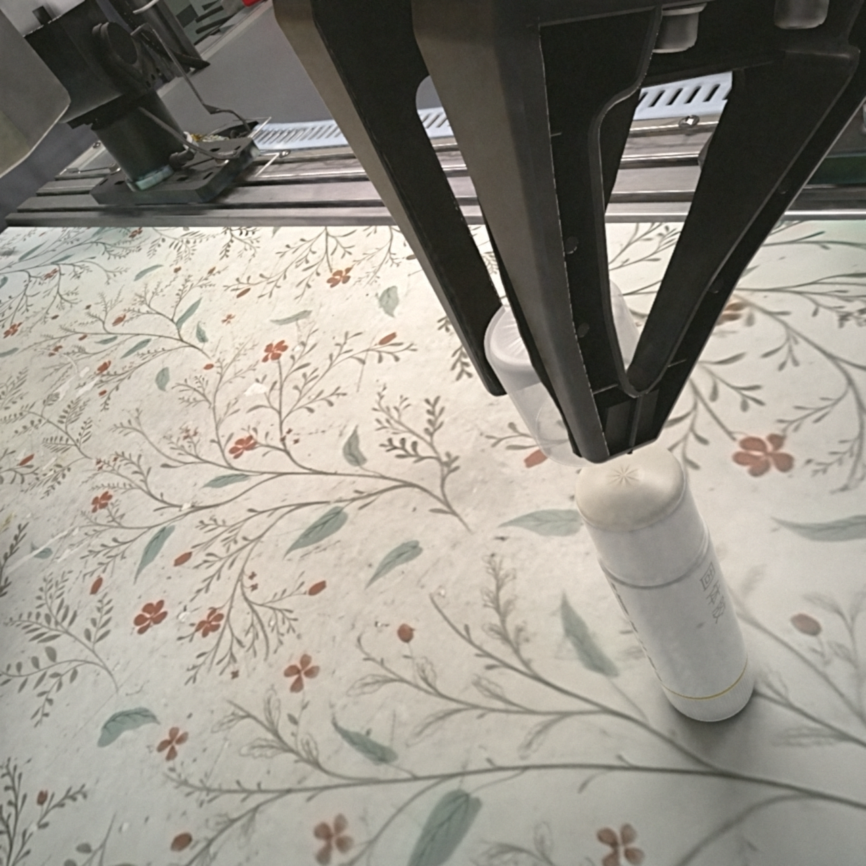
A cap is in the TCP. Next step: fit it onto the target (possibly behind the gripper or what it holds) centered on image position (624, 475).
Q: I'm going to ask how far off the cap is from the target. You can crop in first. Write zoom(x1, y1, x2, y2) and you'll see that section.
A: zoom(480, 350, 720, 590)
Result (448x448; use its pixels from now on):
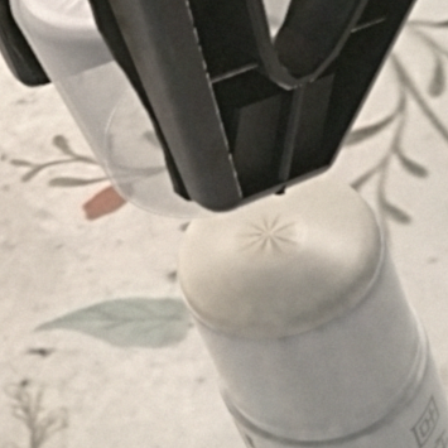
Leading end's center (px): [220, 117]
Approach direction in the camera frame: [0.41, 0.65, 0.64]
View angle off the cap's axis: 46 degrees
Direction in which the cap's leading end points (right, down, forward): [0.46, 0.63, 0.63]
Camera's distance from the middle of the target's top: 16.8 cm
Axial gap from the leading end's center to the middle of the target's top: 19.1 mm
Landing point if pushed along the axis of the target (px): [267, 233]

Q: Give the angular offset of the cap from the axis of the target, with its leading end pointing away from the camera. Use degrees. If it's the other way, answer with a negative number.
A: 0
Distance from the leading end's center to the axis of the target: 0.3 mm
